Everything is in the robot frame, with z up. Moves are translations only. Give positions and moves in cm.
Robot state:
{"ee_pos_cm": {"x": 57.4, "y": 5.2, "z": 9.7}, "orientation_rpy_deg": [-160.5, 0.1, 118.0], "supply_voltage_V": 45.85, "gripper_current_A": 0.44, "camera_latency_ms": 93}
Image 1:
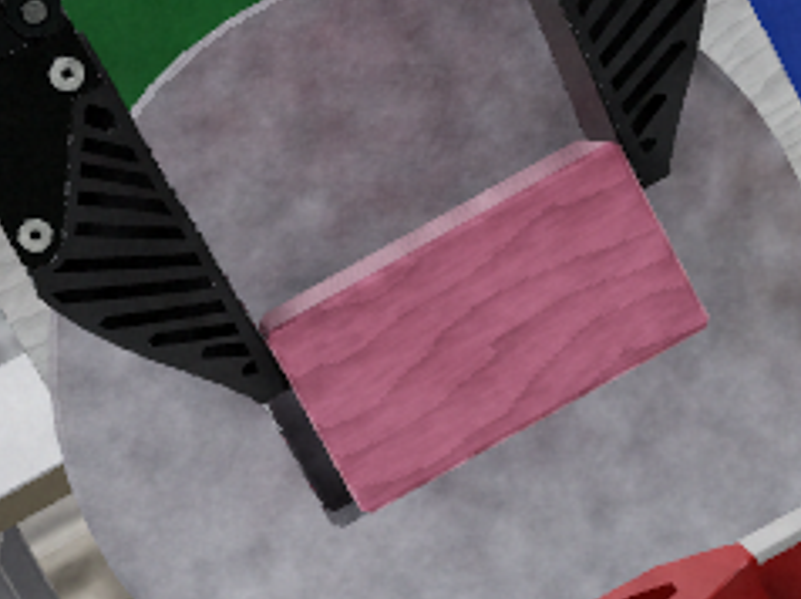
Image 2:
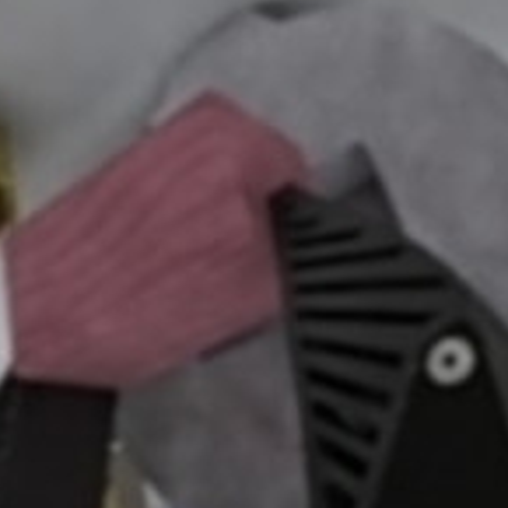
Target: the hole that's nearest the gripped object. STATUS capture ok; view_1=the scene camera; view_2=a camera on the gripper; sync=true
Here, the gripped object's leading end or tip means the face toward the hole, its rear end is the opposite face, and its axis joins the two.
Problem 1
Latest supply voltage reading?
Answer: 45.85 V
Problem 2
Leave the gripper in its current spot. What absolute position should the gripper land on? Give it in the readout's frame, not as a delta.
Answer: {"x": 57.4, "y": 5.2, "z": 9.7}
